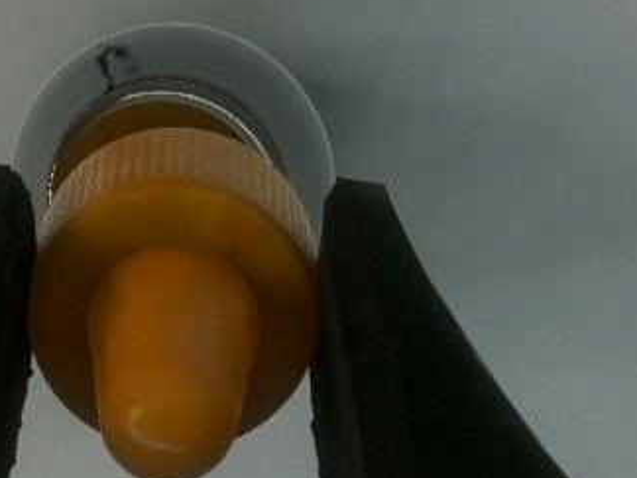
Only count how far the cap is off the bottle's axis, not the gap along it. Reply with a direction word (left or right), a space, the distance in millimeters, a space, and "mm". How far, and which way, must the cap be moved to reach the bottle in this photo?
left 2 mm

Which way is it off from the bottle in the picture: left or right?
Right

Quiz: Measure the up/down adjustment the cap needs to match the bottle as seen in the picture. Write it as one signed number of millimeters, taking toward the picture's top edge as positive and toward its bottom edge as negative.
+6 mm

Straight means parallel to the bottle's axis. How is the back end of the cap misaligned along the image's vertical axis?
Tilted down
